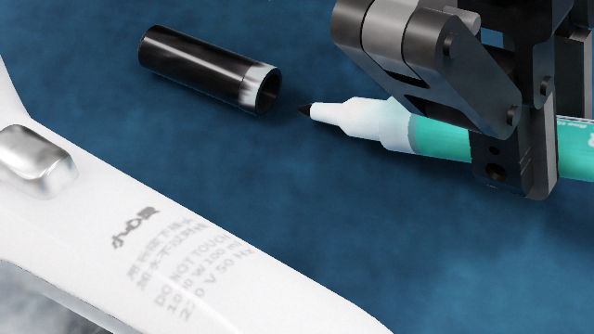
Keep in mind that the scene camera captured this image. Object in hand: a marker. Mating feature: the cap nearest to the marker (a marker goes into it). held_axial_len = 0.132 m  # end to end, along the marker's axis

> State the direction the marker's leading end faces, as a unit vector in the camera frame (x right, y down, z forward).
[-0.80, -0.14, 0.59]
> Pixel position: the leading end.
[299, 108]
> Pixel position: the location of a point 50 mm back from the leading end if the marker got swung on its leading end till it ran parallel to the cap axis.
[447, 167]
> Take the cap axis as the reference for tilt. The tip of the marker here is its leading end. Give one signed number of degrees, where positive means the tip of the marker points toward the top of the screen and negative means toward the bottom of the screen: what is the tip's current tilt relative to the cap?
-11
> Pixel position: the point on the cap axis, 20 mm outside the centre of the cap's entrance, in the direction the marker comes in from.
[325, 115]
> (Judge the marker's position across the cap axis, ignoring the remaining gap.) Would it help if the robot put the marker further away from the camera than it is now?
No
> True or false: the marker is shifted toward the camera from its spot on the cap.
False
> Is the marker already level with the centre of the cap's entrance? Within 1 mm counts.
No
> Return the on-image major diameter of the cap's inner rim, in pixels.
41 px
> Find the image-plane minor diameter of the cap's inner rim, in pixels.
16 px
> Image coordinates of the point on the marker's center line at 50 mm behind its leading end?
[440, 129]
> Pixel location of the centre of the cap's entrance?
[268, 92]
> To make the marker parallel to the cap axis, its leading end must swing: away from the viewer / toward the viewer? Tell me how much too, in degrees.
Toward, 15 deg
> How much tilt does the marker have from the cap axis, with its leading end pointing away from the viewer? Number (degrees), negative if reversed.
15
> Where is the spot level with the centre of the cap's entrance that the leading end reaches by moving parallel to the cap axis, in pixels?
[269, 97]
